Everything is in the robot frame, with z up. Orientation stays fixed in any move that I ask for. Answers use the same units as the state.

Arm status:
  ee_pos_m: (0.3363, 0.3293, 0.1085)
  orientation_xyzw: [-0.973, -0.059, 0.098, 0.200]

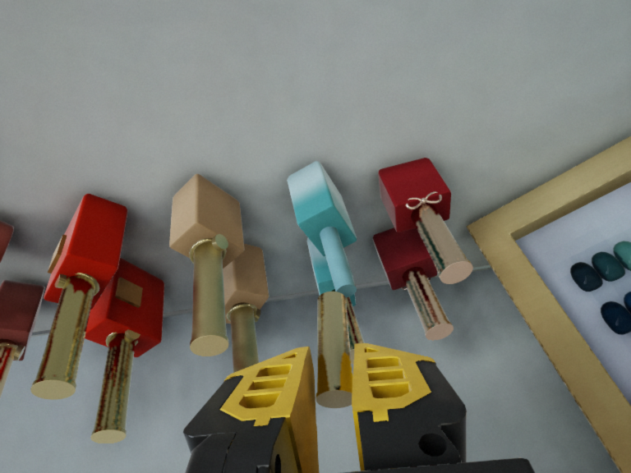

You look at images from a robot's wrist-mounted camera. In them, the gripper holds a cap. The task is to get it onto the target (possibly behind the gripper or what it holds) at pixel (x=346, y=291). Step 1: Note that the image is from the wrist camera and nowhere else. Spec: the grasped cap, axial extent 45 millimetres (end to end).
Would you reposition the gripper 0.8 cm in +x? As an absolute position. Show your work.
Now at (0.3363, 0.3293, 0.1085)
Move by (0.0080, 0.0000, 0.0000)
x: 0.3363 + 0.0080 = 0.3443
y: 0.3293 + 0.0000 = 0.3293
z: 0.1085 + 0.0000 = 0.1085
=> (0.3443, 0.3293, 0.1085)

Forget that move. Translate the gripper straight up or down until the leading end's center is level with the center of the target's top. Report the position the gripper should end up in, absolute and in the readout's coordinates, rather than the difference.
(0.3363, 0.3293, 0.1054)
